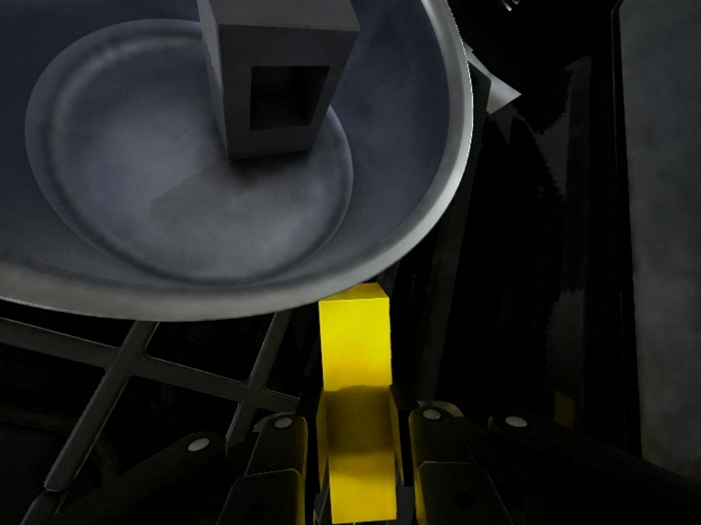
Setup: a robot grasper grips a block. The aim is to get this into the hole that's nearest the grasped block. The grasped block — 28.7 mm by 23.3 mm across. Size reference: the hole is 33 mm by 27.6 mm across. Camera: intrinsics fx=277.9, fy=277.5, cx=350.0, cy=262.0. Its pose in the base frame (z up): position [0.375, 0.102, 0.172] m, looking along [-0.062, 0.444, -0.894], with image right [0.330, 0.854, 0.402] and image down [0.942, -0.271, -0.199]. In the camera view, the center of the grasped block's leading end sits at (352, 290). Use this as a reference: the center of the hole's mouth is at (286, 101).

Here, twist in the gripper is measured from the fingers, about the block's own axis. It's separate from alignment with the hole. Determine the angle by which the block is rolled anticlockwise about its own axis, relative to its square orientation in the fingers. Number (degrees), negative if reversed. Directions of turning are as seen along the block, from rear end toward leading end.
-2
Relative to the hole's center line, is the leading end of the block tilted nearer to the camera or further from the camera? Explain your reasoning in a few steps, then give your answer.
If it were straight, the block would be seen about 92° from end-on
It's seen about 102° from end-on
Its rear end leans 102 - 92 = 10° further from the camera, so its leading end points nearer to the camera
=> Nearer
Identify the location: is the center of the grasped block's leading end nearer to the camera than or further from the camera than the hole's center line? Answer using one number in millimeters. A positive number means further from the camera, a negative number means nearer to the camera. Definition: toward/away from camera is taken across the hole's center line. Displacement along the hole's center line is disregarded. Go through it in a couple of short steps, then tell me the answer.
Leading end at (352, 290), hole at (286, 101)
Gap along the axis ≈ 77.7 mm
Pushed straight in, it lands at (287, 106)
Its miss has a component of 5.1 px further from the camera
Scale that way ≈ 1.71 px/mm
Offset = 5.1 / 1.71 = 3.0 mm
=> 3.0
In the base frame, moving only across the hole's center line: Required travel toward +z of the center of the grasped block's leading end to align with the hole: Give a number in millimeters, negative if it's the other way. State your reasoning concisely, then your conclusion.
Move to the right ≈ 0.1 mm, along [0.00, 0.91, 0.42]
Move further from the camera ≈ -3.0 mm, along [0.00, 0.42, -0.91]
z: 0.1 × 0.42 + -3.0 × -0.91 = 2.8 mm
=> 2.8
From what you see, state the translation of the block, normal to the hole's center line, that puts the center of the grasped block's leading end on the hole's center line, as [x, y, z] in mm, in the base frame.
[0.0, -1.2, 2.7]
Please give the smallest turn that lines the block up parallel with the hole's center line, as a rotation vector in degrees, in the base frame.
[0, -16, 11]
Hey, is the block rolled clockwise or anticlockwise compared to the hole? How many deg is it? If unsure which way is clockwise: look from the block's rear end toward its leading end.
Anticlockwise, 22°
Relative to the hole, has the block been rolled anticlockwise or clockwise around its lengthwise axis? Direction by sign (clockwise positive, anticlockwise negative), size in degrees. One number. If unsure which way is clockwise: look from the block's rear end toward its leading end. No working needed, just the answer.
-22
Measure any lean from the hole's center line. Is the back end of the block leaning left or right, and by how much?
Left, 16°
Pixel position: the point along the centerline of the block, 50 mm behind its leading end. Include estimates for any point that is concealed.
(358, 413)
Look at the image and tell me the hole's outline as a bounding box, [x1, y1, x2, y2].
[249, 65, 330, 131]
